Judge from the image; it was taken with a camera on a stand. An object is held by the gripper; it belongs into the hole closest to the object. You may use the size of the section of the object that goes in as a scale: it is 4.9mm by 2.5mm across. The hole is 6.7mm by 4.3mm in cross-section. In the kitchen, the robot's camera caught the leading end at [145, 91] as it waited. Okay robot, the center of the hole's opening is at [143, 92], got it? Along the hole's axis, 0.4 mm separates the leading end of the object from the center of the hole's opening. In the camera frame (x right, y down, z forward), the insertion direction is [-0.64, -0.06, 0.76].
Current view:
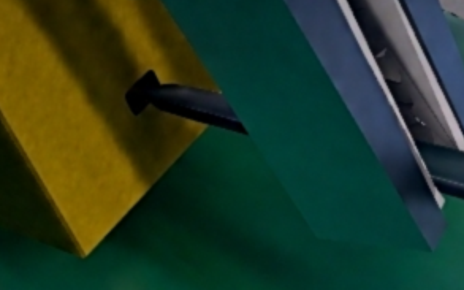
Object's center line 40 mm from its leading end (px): [404, 160]
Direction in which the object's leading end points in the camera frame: [-0.76, -0.17, 0.63]
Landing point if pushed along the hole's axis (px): [143, 91]
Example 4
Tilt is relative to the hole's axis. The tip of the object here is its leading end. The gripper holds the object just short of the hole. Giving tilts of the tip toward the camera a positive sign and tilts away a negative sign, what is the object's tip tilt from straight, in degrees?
+11°
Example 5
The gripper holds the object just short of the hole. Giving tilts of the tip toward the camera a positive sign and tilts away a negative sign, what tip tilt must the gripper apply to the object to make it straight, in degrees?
-11°
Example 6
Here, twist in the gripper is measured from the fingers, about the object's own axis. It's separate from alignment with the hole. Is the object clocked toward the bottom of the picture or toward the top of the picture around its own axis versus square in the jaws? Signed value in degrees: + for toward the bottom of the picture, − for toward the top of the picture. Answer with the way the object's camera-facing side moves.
0
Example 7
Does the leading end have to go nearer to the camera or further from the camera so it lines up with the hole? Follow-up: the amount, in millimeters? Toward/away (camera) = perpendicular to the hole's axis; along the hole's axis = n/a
Further, 0.1 mm
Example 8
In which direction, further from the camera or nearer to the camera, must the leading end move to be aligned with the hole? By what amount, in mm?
Further, 0.1 mm
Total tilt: 12 degrees
